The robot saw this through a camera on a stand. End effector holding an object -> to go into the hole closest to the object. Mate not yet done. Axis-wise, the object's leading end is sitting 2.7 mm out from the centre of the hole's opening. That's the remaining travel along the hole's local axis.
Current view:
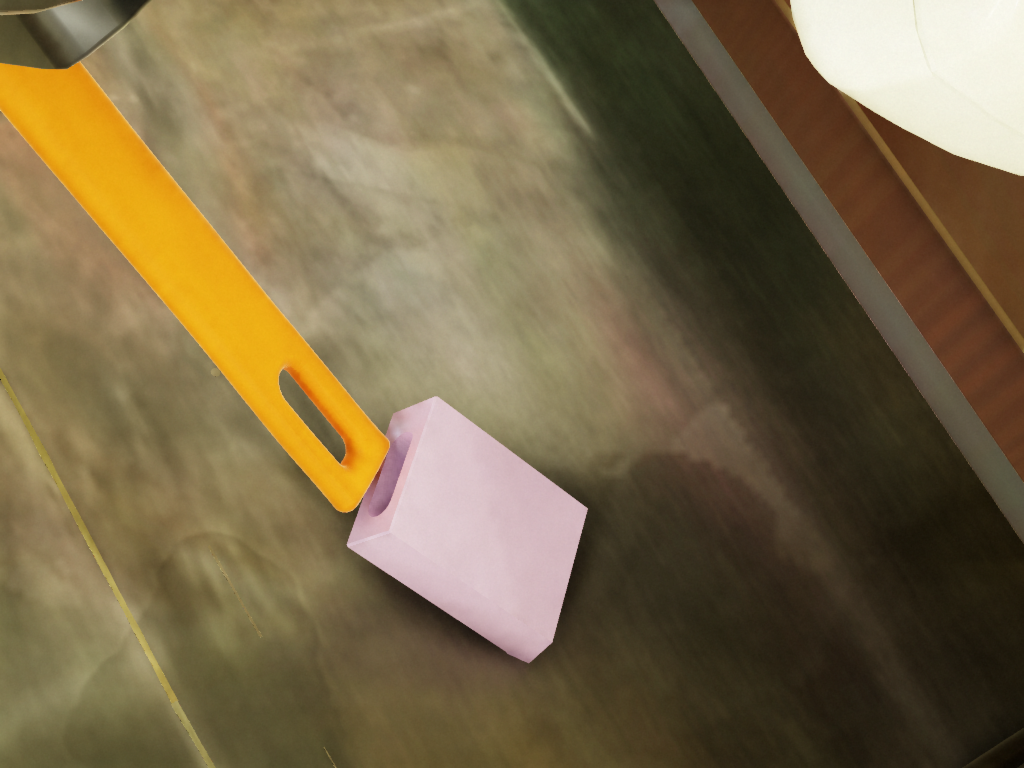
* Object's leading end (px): (368, 481)
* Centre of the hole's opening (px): (390, 473)
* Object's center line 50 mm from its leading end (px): (230, 312)
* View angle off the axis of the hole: 64°
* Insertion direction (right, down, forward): [0.70, 0.54, 0.47]
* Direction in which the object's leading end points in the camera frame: [0.51, 0.71, 0.48]
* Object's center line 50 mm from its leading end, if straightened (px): (185, 354)
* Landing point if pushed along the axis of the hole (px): (377, 487)
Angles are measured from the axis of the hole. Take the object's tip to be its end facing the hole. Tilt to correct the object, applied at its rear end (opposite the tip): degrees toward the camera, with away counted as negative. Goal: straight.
-3°
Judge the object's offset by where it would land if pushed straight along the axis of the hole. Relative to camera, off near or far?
Far
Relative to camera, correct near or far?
Near
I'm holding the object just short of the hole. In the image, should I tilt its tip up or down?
Up
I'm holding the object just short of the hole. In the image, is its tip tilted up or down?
Down
